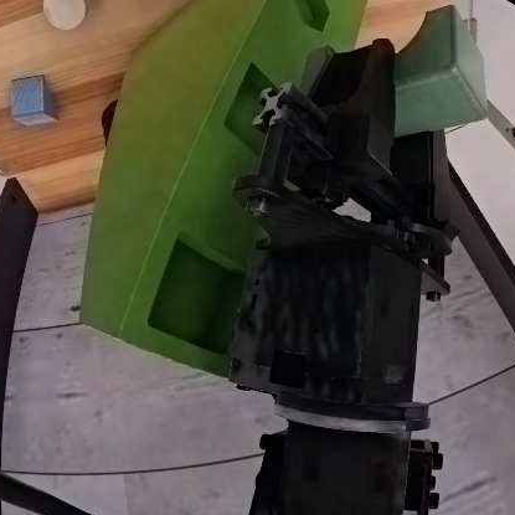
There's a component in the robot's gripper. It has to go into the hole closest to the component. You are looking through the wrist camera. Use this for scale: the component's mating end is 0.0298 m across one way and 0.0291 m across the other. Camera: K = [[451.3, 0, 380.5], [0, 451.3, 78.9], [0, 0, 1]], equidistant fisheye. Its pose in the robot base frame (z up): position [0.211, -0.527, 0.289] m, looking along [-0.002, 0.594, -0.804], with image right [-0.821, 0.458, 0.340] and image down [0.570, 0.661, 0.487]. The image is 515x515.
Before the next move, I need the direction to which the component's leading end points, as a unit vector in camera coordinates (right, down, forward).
[-0.87, 0.25, 0.43]
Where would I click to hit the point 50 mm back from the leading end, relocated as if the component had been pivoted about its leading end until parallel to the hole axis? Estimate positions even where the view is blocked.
(440, 70)
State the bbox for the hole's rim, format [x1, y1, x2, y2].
[222, 60, 299, 173]
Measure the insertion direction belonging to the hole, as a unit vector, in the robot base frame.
[0.84, 0.03, -0.53]
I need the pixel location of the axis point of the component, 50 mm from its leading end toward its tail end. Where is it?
(440, 69)
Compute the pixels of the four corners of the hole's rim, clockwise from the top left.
(251, 60), (299, 111), (279, 173), (222, 124)
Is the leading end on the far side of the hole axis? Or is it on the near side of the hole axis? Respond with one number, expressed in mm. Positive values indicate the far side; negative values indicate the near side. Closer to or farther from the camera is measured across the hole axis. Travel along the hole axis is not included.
4.9
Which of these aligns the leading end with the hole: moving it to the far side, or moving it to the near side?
near side
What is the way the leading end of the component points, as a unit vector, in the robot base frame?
[0.85, 0.02, -0.52]
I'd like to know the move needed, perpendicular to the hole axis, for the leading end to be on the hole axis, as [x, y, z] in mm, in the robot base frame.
[2.1, -3.2, 3.1]
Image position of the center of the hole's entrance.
(264, 117)
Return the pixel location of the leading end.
(321, 102)
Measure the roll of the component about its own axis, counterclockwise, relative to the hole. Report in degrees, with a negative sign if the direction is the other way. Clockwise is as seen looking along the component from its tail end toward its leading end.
5
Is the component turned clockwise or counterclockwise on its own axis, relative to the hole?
counterclockwise
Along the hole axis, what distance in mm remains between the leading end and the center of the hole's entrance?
26.2 mm
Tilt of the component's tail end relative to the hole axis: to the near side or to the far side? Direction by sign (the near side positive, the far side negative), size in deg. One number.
-1
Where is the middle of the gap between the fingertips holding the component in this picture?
(391, 80)
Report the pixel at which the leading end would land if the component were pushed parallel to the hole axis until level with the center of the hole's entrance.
(272, 115)
